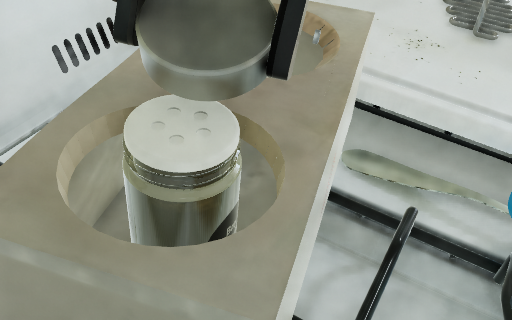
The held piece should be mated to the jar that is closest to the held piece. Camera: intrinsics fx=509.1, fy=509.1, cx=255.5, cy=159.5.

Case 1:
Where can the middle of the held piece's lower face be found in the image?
(209,49)
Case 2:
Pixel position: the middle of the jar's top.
(182,124)
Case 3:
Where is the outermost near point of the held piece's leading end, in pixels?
(211,102)
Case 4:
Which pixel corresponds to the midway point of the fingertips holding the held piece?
(204,65)
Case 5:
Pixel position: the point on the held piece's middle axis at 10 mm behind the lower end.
(208,27)
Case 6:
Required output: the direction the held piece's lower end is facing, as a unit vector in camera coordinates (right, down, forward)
[-0.03, 0.54, 0.84]
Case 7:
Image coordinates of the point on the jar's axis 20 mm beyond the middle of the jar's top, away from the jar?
(181,74)
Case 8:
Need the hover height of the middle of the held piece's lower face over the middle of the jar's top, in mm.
22.6
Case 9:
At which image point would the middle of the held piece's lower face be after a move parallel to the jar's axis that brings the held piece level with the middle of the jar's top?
(208,105)
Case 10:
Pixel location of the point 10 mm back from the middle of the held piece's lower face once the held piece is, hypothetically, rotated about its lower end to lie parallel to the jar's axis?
(210,21)
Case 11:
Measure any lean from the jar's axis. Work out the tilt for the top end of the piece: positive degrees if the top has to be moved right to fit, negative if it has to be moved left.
+4.0°
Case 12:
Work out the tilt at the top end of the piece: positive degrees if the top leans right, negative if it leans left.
-4.0°
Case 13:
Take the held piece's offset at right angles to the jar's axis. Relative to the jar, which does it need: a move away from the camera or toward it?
toward
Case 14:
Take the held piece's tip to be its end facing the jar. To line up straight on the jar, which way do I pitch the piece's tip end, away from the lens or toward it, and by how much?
Toward the lens, 16.2°
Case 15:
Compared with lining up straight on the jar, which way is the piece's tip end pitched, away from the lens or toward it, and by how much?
Away from the lens, 16.2°
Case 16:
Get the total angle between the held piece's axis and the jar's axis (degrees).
16.7
